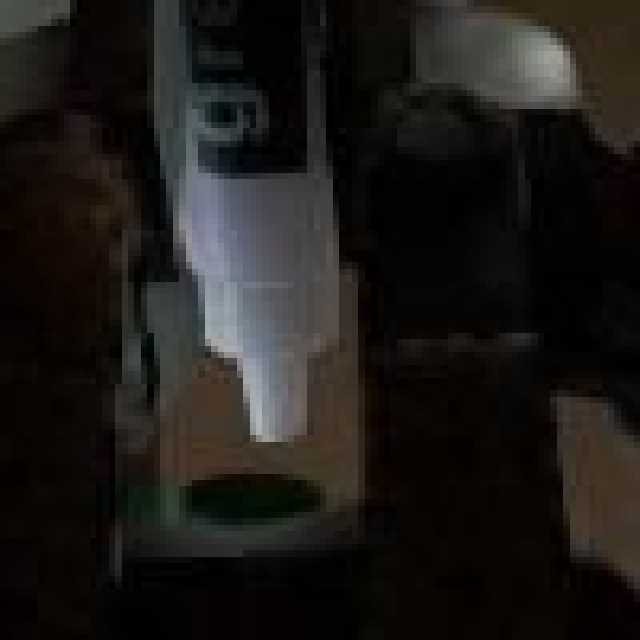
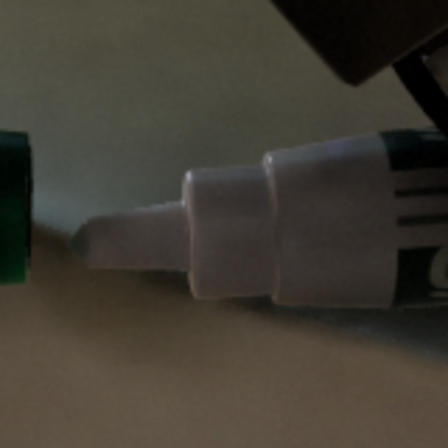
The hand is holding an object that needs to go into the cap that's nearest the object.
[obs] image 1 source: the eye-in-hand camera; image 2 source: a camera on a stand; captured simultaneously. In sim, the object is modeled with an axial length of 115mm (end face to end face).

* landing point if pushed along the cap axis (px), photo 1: (278, 486)
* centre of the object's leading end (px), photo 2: (67, 244)

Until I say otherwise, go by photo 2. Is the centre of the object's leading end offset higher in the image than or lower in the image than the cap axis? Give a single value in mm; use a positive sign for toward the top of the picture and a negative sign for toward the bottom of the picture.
-4

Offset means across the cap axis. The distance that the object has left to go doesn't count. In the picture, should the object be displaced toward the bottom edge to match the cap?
No
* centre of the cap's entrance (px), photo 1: (252, 495)
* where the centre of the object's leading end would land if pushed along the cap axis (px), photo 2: (28, 243)

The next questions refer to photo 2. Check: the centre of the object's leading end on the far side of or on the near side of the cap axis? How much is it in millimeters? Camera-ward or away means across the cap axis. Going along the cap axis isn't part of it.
near side, 1 mm

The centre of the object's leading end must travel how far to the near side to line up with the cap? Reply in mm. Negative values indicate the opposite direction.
-1
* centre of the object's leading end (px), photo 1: (279, 450)
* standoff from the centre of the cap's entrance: 4 mm
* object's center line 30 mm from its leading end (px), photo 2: (370, 221)
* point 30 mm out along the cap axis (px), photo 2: (332, 212)
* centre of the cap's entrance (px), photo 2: (29, 208)
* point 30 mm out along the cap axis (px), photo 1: (257, 202)

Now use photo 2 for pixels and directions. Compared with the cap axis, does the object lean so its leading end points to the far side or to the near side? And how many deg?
near side, 2°

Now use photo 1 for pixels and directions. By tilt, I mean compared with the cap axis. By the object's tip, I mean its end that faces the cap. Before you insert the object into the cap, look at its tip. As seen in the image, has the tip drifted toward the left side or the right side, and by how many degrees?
The right side, 4 degrees

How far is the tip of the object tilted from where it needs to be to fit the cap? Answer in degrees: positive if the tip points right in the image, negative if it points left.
+4°
